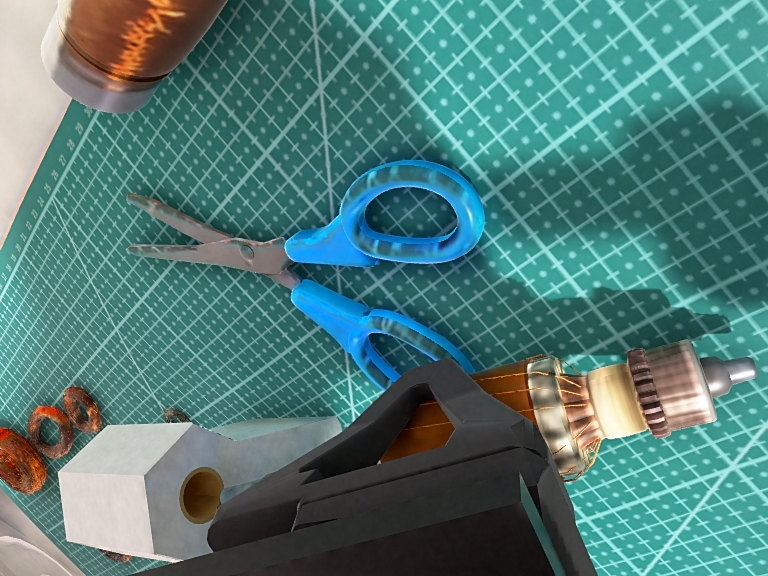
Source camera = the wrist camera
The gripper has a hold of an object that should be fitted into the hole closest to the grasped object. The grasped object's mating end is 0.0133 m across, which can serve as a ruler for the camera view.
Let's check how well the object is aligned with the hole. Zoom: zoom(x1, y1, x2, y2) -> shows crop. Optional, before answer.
zoom(170, 450, 270, 550)
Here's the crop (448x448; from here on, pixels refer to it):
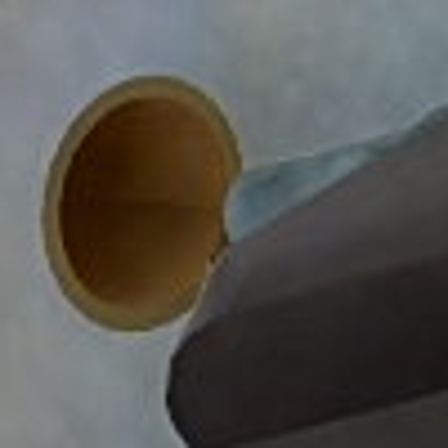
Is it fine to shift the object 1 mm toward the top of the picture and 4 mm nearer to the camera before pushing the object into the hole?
No. Tilt the object's tail end 14.3° toward the bottom of the picture and 14.0° nearer to the camera, pivoting on its leading end. Then make that move, and push it straight in.
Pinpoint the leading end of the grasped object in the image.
[244, 218]
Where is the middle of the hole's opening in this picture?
[146, 202]
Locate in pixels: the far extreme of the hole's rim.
[227, 207]
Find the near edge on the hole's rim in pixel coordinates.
[60, 196]
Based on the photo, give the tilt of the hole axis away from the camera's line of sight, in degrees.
37.9°
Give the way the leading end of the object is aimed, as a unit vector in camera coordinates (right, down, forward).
[-0.89, 0.30, 0.33]
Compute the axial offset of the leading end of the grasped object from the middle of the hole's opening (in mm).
6 mm
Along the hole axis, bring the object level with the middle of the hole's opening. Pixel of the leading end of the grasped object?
[189, 214]
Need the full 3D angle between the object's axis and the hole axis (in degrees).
19.9°
